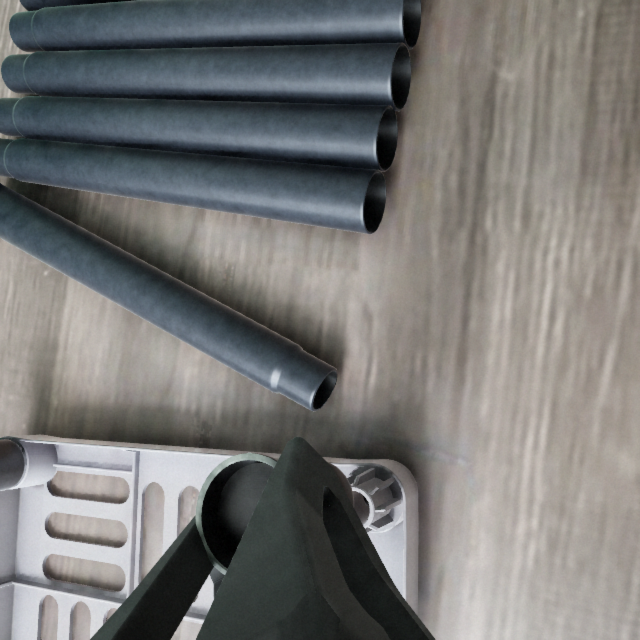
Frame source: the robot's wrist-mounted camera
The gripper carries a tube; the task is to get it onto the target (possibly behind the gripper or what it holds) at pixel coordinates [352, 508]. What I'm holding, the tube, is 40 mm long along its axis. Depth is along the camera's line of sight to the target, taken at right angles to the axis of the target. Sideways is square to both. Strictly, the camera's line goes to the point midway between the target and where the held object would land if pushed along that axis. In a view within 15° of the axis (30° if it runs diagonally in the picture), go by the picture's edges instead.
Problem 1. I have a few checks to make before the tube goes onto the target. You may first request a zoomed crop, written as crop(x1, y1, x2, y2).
crop(200, 410, 390, 600)
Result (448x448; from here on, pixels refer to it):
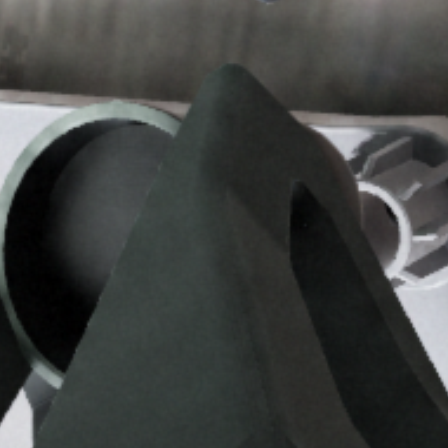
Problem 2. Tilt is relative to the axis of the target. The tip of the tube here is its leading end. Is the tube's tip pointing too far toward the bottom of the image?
Yes
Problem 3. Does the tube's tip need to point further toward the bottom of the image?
No
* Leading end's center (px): (277, 213)
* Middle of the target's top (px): (359, 233)
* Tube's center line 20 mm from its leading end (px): (205, 230)
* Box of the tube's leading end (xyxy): [192, 116, 367, 313]
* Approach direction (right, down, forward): [0.38, 0.09, 0.92]
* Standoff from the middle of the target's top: 2.95 cm
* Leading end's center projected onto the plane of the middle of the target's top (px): (360, 175)
